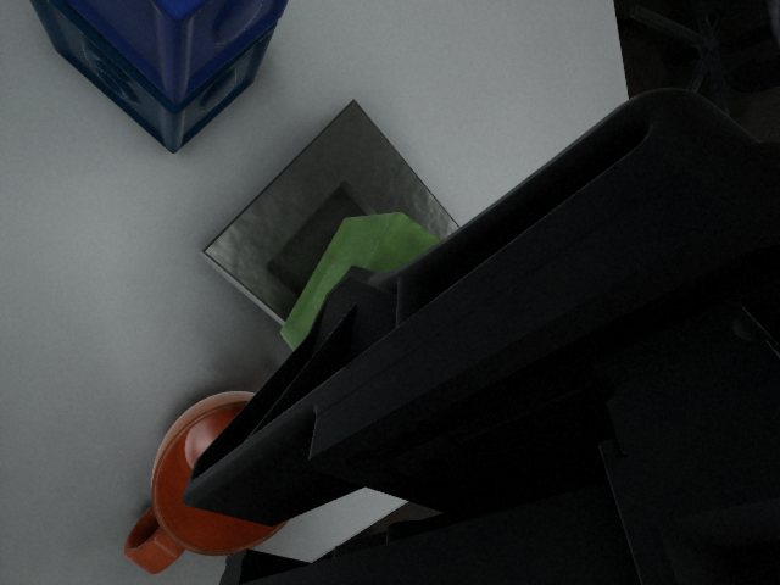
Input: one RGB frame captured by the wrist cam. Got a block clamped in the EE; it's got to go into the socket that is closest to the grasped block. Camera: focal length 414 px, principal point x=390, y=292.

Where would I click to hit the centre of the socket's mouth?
x=349, y=263
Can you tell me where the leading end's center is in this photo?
x=365, y=303
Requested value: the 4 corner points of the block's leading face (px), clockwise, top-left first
x=345, y=214, x=441, y=278, x=384, y=383, x=278, y=333
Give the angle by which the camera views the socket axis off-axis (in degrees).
23°
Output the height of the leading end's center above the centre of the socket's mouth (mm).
19.1 mm
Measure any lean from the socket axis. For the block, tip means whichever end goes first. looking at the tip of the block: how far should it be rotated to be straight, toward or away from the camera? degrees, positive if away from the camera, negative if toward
-4°
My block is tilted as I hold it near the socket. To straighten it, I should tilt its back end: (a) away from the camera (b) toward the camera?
a
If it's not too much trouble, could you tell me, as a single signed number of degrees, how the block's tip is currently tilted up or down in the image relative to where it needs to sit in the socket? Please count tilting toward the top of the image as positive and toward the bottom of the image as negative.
+6°
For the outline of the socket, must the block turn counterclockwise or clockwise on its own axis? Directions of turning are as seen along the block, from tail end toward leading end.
clockwise
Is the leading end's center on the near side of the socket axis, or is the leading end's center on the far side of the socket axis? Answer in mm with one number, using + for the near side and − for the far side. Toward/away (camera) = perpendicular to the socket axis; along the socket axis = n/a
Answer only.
0.1
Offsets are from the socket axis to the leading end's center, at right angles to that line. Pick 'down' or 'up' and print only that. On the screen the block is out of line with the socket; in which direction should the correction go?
up
